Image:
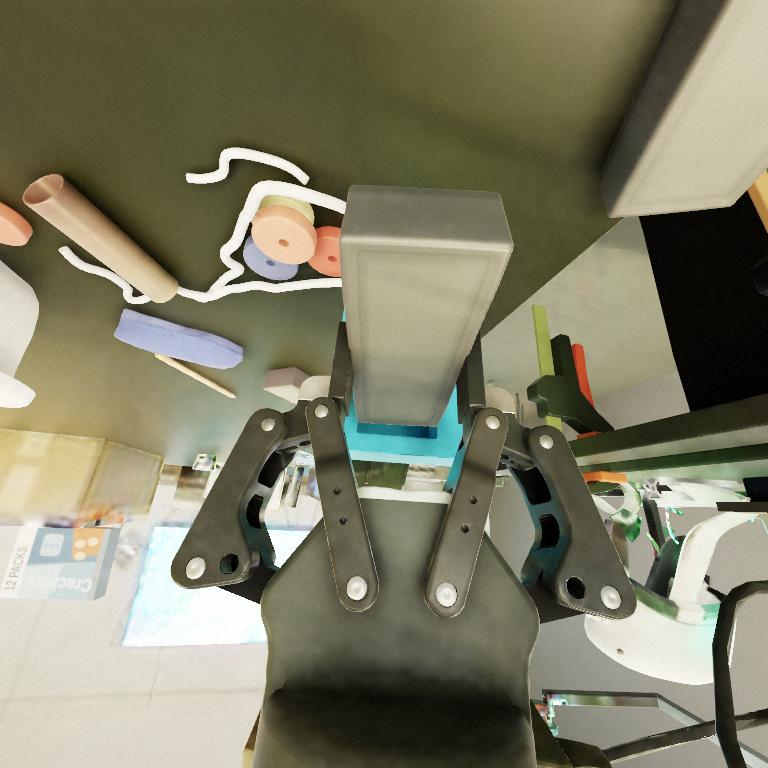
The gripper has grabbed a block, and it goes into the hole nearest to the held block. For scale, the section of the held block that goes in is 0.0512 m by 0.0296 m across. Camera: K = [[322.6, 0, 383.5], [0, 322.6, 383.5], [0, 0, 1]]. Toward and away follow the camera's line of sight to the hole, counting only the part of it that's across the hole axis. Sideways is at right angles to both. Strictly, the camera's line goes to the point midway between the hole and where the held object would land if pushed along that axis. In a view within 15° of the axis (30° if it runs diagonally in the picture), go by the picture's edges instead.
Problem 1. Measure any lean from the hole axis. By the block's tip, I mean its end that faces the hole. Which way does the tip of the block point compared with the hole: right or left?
Right

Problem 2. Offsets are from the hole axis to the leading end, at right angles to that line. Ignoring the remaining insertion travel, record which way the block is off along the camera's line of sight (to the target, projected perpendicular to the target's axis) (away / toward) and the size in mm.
Away, 2.7 mm

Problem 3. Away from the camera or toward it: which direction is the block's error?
Away from the camera.

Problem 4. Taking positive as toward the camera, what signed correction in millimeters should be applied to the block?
+2.7 mm

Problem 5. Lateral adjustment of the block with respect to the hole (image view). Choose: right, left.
Right

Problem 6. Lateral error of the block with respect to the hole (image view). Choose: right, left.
Left

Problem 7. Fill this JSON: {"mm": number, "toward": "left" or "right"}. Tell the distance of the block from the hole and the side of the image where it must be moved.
{"mm": 2.4, "toward": "right"}

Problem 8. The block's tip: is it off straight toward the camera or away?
Toward, by 8°.

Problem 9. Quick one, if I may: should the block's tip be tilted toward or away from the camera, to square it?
Away
